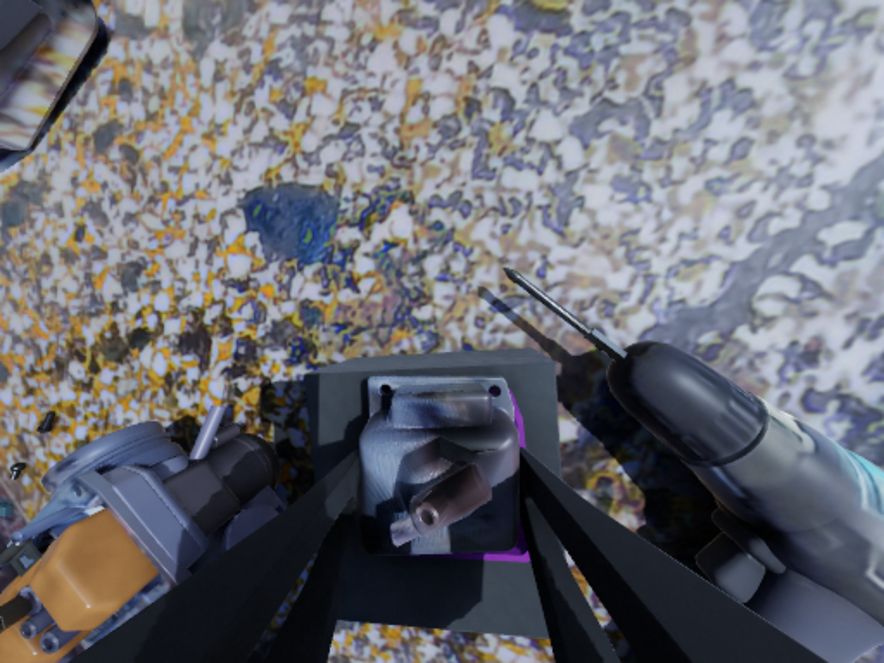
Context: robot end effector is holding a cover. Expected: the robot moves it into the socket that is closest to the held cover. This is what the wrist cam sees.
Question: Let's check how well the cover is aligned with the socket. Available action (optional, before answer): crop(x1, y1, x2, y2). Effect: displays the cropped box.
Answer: crop(240, 240, 630, 630)
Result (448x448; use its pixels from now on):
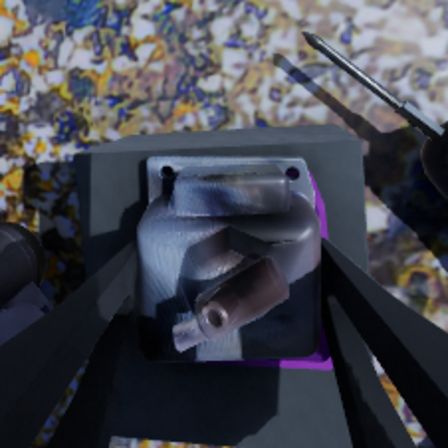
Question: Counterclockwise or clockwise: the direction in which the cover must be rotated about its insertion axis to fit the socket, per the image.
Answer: counterclockwise
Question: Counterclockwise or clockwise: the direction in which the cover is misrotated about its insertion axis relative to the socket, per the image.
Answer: clockwise
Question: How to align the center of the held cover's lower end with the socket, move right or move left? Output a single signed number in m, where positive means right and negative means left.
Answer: 0.0062
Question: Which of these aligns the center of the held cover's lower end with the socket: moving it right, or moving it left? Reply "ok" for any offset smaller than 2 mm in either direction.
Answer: Right
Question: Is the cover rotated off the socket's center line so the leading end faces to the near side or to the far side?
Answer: Far side
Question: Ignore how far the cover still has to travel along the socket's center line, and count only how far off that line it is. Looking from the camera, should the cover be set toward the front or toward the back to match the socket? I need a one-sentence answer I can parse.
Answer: It should be set toward the back.
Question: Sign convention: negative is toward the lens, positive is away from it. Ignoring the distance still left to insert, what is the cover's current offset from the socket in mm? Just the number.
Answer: -10.4
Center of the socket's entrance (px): (244,270)
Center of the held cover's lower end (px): (231,248)
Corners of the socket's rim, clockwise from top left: (159,183), (322,177), (333,362), (174,355)
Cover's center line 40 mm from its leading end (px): (233,340)
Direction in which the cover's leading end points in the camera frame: [-0.01, -0.05, 1.00]
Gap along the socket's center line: 0.0058 m
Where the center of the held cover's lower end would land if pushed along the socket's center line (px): (233,240)
